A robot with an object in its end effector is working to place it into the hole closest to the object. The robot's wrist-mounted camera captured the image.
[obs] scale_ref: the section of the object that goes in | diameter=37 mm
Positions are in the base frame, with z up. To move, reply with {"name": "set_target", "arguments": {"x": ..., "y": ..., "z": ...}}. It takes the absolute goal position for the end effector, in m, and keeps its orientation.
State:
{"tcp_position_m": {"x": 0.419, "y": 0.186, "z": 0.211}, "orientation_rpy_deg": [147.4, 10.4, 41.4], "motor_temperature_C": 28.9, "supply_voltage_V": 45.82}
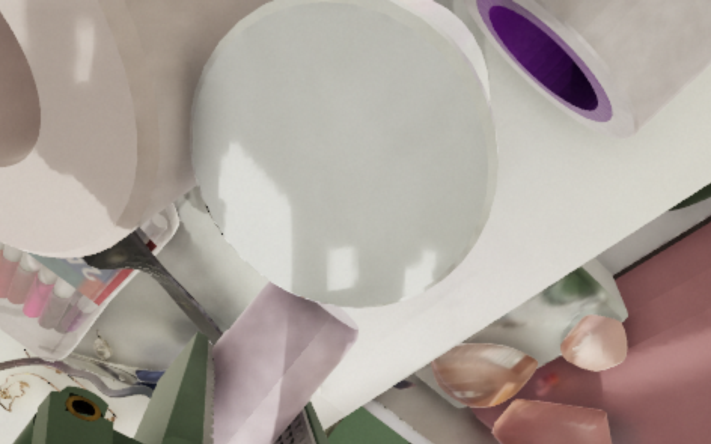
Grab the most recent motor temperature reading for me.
28.9 C
